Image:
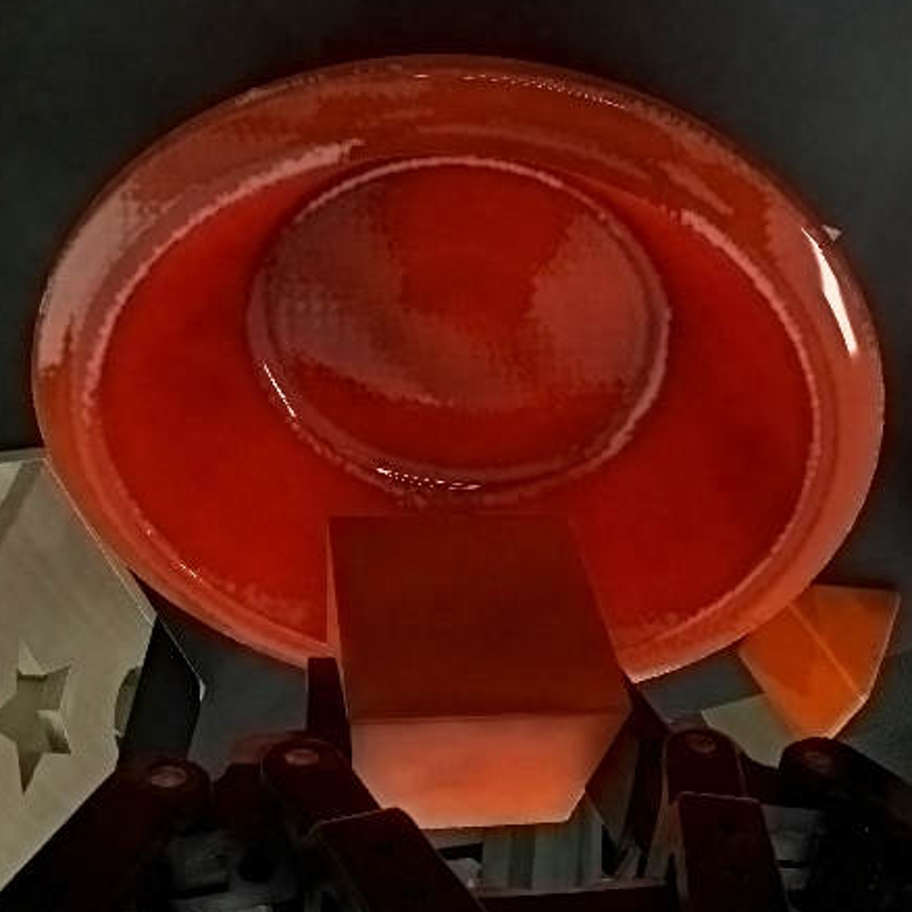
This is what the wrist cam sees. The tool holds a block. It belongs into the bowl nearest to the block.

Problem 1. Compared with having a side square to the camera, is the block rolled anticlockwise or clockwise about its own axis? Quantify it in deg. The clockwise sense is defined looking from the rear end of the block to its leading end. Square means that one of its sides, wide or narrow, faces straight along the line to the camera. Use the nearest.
Clockwise, 10 deg
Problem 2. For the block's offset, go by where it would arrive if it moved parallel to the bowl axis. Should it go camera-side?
Yes.
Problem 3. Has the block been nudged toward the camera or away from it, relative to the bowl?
Away from it
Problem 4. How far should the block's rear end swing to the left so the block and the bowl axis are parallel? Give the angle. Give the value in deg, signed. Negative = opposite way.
10
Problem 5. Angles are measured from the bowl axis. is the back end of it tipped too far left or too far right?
right
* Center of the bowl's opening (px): (444, 488)
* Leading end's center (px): (438, 586)
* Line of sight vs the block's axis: 54 deg
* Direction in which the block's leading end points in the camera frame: [0.01, -0.78, 0.63]
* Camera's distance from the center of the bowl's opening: 18.5 cm
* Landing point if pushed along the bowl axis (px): (443, 537)
